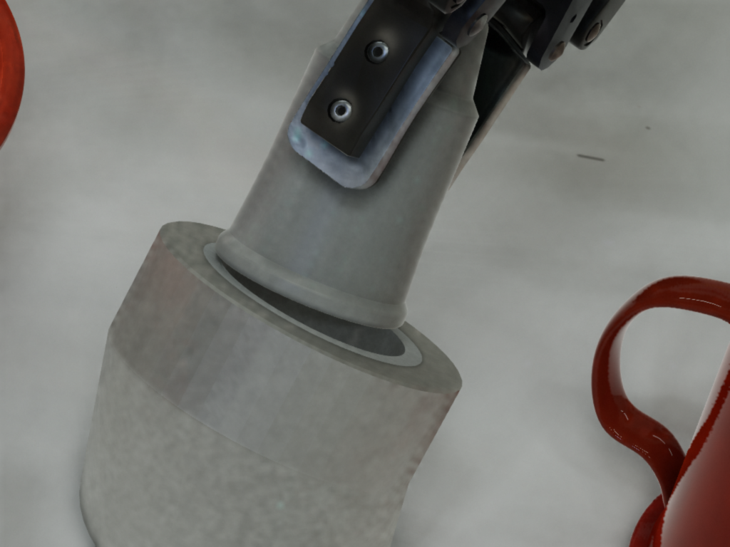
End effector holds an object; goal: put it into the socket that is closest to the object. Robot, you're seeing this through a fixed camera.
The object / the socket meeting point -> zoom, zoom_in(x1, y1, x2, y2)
zoom_in(140, 100, 490, 450)
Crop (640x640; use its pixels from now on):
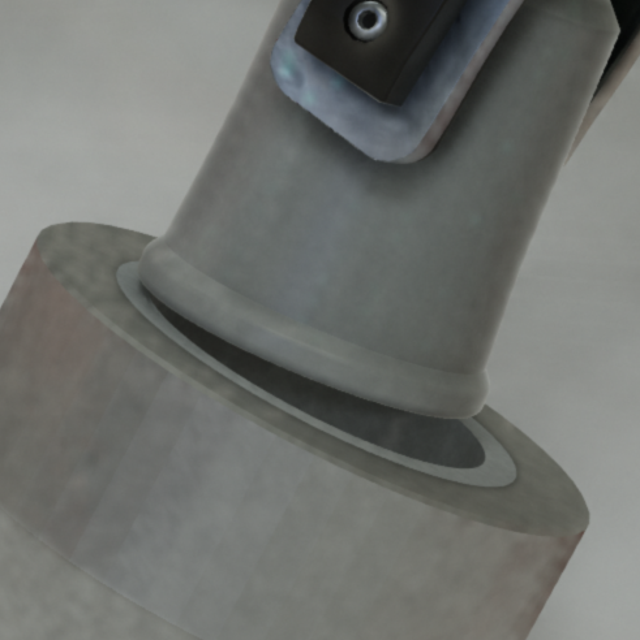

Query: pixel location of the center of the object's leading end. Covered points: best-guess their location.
[306, 345]

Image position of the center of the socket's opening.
[317, 372]

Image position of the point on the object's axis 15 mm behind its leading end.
[354, 233]

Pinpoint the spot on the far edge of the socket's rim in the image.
[335, 337]

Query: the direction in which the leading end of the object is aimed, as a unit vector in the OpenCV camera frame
[-0.39, 0.91, 0.16]

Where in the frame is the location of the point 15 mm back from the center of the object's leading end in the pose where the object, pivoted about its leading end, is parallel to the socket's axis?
[363, 238]

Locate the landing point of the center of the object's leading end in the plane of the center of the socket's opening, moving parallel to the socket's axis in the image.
[297, 361]

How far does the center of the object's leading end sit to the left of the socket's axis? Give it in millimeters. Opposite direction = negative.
2.7

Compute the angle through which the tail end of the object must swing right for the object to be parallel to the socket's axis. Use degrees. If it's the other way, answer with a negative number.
4.7

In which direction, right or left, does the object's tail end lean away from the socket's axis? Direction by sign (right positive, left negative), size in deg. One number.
-4.7

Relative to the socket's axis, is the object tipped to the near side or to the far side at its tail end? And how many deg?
1.8° to the far side
